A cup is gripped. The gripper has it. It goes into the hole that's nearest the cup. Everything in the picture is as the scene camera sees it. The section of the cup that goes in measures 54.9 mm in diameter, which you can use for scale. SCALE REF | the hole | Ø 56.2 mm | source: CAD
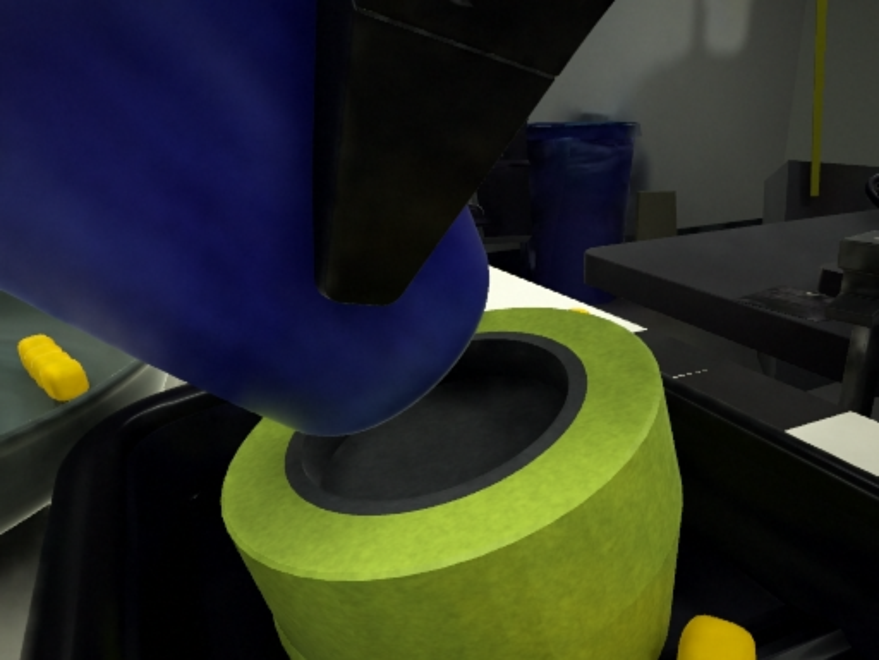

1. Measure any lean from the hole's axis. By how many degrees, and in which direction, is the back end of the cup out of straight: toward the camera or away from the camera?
12°, toward the camera

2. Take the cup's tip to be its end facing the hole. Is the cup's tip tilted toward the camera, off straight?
No.

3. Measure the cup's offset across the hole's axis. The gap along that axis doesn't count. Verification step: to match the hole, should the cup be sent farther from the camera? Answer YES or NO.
NO

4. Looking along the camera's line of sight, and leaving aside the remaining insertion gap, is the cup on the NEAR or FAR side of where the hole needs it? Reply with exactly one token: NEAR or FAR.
FAR

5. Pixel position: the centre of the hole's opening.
[432, 407]

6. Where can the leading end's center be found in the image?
[387, 335]

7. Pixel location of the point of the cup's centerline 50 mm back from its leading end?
[204, 142]

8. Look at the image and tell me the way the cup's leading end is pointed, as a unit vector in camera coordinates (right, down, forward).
[0.55, 0.62, 0.56]

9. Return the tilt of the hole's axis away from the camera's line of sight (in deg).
61°

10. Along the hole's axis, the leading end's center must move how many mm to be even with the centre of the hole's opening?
16 mm

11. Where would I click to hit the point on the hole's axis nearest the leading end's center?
[408, 339]
